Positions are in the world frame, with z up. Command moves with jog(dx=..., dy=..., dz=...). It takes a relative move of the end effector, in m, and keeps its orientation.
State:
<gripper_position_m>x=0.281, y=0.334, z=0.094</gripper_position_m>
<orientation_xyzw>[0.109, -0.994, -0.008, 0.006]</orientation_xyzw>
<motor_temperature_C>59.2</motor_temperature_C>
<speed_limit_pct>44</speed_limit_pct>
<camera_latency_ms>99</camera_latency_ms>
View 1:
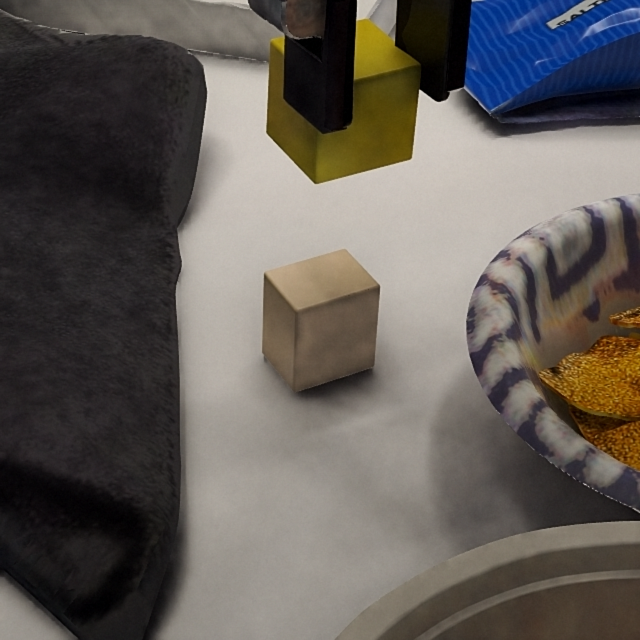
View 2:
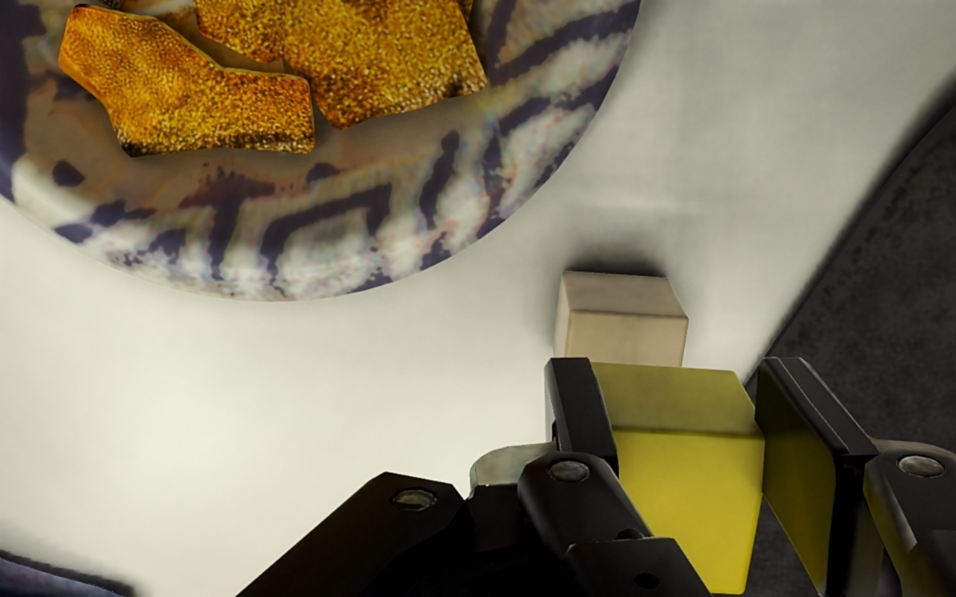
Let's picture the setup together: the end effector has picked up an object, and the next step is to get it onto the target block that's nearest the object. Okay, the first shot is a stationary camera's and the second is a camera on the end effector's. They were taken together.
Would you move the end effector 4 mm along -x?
jog(dx=-0.004, dy=0.000, dz=0.000)
